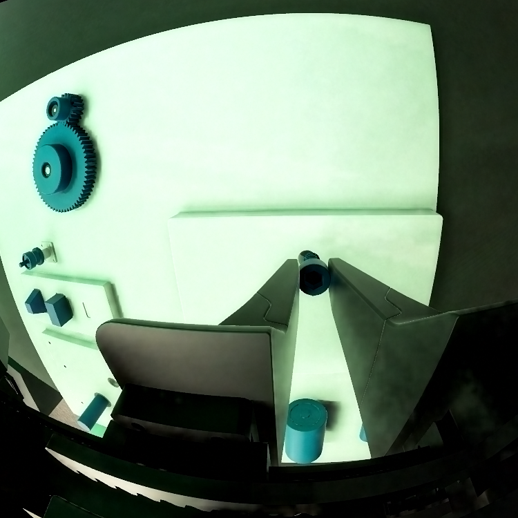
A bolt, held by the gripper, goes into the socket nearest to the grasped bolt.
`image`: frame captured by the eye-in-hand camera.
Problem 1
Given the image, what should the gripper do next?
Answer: Swing the bolt's back end 6° away from the viewer, pivoting on its leading end. Move the bolt 2 mm to the left and 4 mm away from the viewer. Then slide it straight in.
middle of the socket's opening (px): x=306, y=258
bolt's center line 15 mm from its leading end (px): x=312, y=270
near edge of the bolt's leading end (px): x=310, y=251
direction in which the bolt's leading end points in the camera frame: [0.09, -0.16, 0.98]
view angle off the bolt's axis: 16°
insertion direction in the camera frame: [0.07, -0.27, 0.96]
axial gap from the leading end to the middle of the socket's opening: 12 mm
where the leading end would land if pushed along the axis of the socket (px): x=310, y=251
